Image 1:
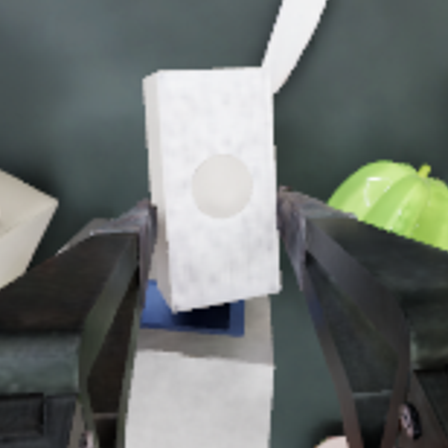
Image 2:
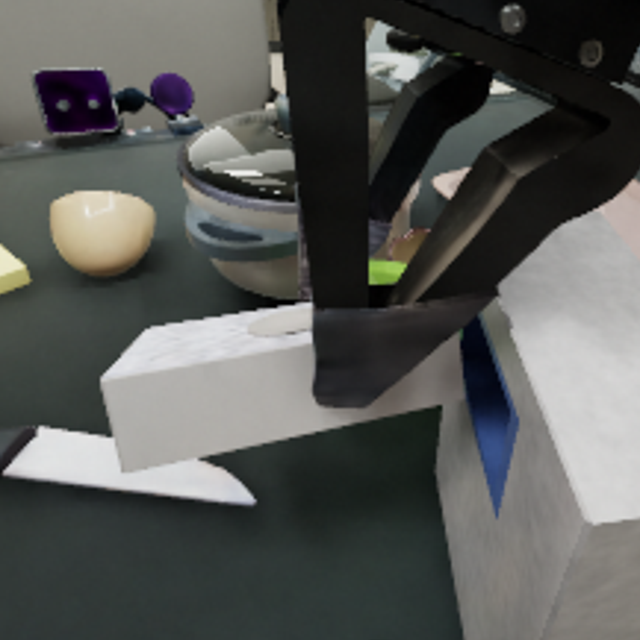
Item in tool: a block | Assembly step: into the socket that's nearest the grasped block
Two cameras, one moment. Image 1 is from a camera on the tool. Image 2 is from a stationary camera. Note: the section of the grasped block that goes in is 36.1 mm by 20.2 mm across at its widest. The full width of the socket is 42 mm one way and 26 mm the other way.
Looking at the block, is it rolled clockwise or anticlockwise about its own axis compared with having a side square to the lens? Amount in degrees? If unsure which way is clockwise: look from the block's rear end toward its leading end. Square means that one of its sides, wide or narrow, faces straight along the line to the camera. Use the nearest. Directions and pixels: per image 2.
clockwise, 19°
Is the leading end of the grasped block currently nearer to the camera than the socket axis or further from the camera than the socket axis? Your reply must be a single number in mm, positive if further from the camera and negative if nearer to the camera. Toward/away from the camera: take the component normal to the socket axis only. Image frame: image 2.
12
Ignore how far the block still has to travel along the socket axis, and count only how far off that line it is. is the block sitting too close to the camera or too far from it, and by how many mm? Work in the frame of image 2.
too far from the camera, 12 mm
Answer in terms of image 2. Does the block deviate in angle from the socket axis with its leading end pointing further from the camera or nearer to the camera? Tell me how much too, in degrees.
further, 1°
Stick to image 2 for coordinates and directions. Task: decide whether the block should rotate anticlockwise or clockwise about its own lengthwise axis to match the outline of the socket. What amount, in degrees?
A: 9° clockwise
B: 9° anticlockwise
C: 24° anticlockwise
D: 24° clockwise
D
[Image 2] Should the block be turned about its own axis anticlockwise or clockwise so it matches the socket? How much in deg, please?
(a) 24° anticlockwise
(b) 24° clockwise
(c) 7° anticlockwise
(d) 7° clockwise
b
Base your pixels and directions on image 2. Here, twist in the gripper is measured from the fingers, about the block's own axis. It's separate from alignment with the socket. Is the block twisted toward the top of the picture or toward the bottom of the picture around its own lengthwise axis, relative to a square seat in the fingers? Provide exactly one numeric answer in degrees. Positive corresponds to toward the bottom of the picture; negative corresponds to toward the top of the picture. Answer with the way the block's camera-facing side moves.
-17
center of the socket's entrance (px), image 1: (167, 303)
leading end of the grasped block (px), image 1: (217, 291)
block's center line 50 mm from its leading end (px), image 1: (208, 139)
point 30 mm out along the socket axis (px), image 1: (170, 217)
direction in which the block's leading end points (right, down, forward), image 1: [0.06, 1.00, 0.08]
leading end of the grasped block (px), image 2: (443, 335)
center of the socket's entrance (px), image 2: (479, 381)
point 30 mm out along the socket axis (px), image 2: (350, 391)
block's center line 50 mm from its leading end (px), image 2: (237, 374)
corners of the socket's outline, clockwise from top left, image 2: (468, 285), (510, 412), (493, 493), (458, 360)
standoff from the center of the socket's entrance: 6 mm
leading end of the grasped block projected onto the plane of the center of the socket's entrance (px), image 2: (466, 334)
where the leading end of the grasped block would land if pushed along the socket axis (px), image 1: (216, 308)
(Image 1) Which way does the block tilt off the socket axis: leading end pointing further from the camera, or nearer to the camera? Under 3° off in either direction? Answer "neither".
nearer
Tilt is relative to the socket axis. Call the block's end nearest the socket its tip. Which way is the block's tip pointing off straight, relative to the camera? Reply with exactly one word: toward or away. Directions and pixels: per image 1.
toward
